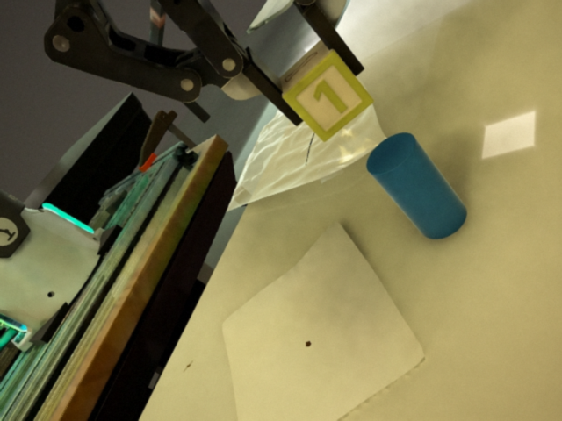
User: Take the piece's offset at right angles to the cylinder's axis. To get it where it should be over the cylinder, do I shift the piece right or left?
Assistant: right

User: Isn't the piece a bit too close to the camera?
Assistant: No
